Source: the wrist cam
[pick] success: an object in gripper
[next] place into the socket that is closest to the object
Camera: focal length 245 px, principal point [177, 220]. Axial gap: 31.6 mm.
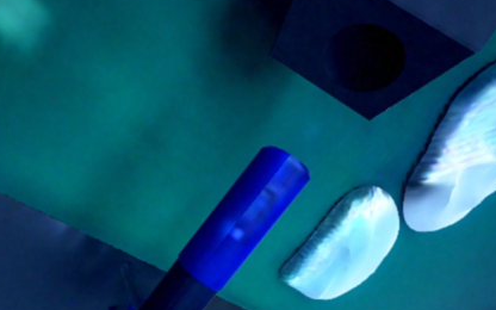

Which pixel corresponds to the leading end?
[287, 160]

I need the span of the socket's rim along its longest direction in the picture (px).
84

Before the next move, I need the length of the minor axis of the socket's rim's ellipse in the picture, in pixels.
67

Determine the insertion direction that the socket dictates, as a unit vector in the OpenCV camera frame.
[0.60, -0.80, 0.00]

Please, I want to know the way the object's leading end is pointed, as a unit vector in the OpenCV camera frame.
[0.58, -0.79, -0.18]

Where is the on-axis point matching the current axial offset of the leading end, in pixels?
[290, 154]

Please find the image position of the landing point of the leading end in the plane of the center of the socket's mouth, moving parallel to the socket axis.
[352, 74]

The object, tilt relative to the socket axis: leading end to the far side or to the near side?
Near side

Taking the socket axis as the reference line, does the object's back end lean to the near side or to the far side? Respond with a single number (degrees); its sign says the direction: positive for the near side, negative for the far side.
-10

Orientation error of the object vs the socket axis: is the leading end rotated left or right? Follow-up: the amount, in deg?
1° right

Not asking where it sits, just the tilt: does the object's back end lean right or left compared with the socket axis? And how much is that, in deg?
1° left

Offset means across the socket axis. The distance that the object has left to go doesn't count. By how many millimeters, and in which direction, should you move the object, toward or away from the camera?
4 mm toward the camera
